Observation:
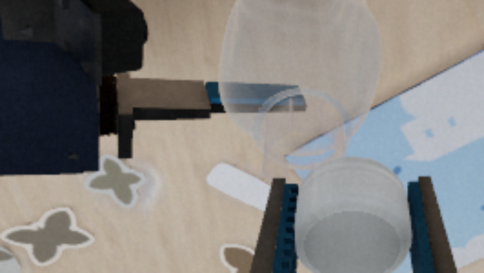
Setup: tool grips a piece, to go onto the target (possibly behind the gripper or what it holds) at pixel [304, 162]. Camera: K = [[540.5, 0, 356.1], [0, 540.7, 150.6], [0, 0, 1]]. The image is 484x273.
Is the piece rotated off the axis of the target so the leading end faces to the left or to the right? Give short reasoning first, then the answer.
Leading end at (351, 196)
20 mm back along its center line: (352, 243)
If it were straight, that would be at (359, 244)
The difference has a component of 6.7 px to the left
At about 3.66 px/mm, that's 6.7 / 3.66 = 1.8 mm
Its back end leans asin(1.8 / 20) = 5° that way, so its leading end points to the right
So: Right
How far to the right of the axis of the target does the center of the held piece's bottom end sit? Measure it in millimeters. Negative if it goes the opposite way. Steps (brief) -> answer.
Leading end at (351, 196), target at (304, 162)
Gap along the axis ≈ 12.6 mm
Pushed straight on, it lands at (347, 171)
Its miss has a component of 42.8 px to the right
Scale that way ≈ 3.15 px/mm
Offset = 42.8 / 3.15 = 13.6 mm
So: 13.6
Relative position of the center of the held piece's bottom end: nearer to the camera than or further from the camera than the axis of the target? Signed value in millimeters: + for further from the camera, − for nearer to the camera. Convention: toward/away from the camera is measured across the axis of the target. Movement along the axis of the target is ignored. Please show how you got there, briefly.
Leading end at (351, 196), target at (304, 162)
Gap along the axis ≈ 12.6 mm
Pushed straight on, it lands at (347, 171)
Its miss has a component of 12.8 px further from the camera
Scale that way ≈ 2.49 px/mm
Offset = 12.8 / 2.49 = 5.1 mm
So: 5.1
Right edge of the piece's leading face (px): (404, 194)
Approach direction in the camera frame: [-0.11, -0.58, 0.81]
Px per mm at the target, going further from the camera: 2.5
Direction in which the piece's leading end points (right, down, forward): [-0.01, -0.56, 0.83]
